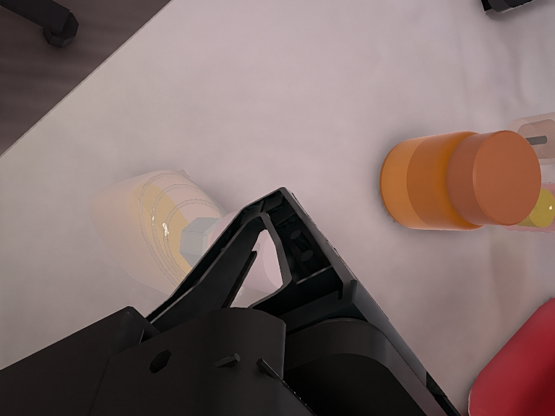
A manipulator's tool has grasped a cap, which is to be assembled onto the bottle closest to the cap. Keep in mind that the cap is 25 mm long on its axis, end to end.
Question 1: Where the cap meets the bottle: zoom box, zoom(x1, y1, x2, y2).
zoom(170, 200, 280, 310)
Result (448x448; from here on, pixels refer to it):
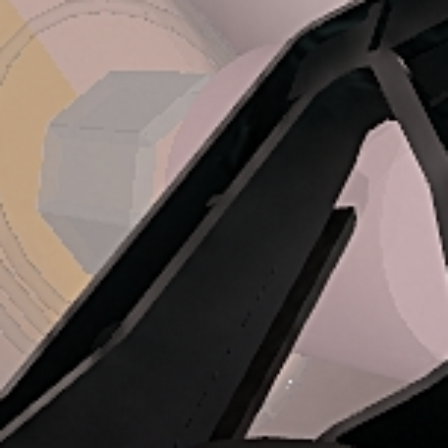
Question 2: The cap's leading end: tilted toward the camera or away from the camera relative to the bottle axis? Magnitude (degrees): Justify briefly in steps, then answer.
Leading end at [296, 193]
10 mm back along its center line: [382, 204]
If it were straight, that would be at [359, 201]
The difference has a component of 24.3 px away from the camera
At about 13.88 px/mm, that's 24.3 / 13.88 = 1.8 mm
Its back end leans asin(1.8 / 10) = 10° that way, so its leading end points toward the camera
Final answer: 10° toward
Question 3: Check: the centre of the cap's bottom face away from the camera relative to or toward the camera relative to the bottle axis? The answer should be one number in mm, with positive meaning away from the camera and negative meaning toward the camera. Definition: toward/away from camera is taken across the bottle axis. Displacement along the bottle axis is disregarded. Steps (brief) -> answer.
Leading end at [296, 193], bottle at [239, 188]
Gap along the axis ≈ 4.2 mm
Pushed straight on, it lands at [271, 190]
Its miss has a component of 32.7 px away from the camera
Scale that way ≈ 13.25 px/mm
Offset = 32.7 / 13.25 = 2.5 mm
Final answer: 2.5
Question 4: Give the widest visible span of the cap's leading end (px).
309
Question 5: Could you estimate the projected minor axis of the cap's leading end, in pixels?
255
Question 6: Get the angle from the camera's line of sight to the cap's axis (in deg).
34
